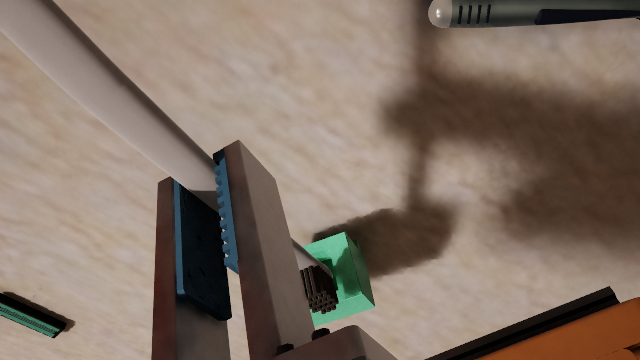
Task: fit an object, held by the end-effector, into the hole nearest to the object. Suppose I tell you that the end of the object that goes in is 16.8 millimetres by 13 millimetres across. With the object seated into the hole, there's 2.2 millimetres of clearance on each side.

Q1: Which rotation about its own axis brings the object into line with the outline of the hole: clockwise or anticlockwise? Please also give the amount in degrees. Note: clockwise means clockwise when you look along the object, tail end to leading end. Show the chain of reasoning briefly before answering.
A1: Across its leading end, its midline runs from (319, 299) to (335, 292)
Matched to the hole, that would run from (319, 298) to (335, 292)
So it's rolled about 2° anticlockwise
So: 2 degrees clockwise
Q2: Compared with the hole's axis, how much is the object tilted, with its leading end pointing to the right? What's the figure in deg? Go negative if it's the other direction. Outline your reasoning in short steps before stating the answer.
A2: Leading end at (327, 295)
50 mm back along its center line: (271, 247)
If it were straight, that would be at (286, 263)
The difference has a component of 16.6 px to the left
At about 2.61 px/mm, that's 16.6 / 2.61 = 6.4 mm
Its tail end leans asin(6.4 / 50) = 7° that way, so its leading end points to the right
So: 7
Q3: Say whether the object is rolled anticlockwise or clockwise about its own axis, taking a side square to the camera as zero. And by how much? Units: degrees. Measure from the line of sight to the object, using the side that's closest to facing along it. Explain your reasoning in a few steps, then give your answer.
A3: Across its leading end, its midline runs from (319, 299) to (335, 292)
Square to the camera, that would run from (321, 302) to (332, 288)
So it's rolled about 32° clockwise
So: 32 degrees clockwise
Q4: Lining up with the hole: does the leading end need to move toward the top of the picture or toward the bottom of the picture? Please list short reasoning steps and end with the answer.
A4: Leading end at (327, 295), hole at (316, 274)
Gap along the axis ≈ 6.6 mm
Pushed straight in, it lands at (331, 299)
Its miss has a component of 26.4 px toward the bottom of the picture
Scale that way ≈ 2.15 px/mm
Offset = 26.4 / 2.15 = 12.3 mm
So: Up
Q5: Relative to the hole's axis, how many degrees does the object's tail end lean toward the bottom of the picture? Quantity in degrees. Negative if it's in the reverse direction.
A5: -8
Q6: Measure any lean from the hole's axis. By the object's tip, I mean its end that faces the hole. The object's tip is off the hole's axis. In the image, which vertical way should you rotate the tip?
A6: Up
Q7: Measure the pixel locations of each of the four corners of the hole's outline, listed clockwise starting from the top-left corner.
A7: (295, 259), (328, 247), (339, 289), (304, 301)
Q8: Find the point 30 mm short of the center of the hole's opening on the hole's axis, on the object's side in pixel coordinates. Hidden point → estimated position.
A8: (294, 254)
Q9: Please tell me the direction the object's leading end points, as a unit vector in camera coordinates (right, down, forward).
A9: [0.42, 0.54, 0.73]
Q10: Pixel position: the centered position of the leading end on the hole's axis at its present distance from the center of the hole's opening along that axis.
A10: (312, 270)
